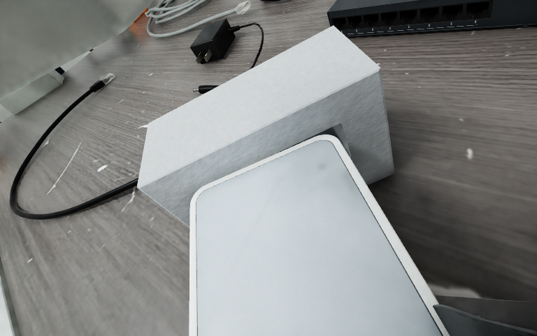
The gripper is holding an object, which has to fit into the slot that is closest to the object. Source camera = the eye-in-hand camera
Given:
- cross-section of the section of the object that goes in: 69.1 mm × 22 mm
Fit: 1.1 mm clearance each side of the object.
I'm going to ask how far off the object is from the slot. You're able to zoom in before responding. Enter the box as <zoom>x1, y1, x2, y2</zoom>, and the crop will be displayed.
<zoom>140, 26, 450, 336</zoom>
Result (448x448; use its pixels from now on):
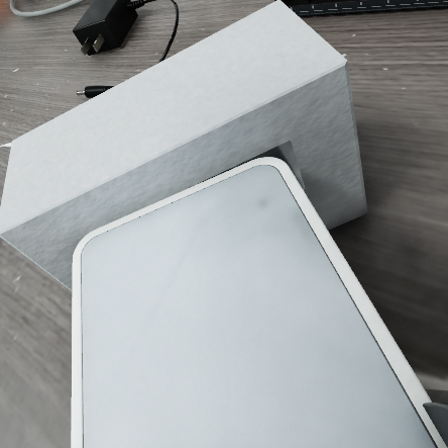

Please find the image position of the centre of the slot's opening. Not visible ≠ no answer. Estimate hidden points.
[196, 214]

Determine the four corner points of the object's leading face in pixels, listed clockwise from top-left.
[81, 234], [266, 152], [281, 198], [115, 269]

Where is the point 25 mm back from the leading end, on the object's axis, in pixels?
[201, 279]

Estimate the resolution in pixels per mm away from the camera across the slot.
2.1

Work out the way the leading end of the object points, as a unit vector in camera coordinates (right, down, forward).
[-0.19, -0.68, 0.71]

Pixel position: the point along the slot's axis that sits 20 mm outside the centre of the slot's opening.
[211, 262]

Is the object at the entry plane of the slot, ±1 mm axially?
Yes

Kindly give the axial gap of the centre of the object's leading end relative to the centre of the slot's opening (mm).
0.8 mm

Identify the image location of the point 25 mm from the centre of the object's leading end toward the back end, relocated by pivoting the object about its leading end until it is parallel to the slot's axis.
[201, 279]

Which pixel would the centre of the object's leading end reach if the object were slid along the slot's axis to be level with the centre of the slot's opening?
[183, 214]

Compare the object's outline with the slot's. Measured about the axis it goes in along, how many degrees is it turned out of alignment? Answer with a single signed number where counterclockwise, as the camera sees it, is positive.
-2 degrees

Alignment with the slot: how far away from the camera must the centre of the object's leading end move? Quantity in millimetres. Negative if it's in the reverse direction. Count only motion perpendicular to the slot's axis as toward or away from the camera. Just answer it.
1.7

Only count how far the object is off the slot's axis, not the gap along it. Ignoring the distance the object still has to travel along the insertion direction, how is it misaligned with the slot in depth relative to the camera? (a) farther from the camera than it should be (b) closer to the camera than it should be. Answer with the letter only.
b

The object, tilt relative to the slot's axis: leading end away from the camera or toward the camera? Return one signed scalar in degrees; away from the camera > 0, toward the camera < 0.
0

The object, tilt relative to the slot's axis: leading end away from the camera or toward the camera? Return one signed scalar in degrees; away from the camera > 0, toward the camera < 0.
0

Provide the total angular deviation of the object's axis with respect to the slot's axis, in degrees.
1 degree
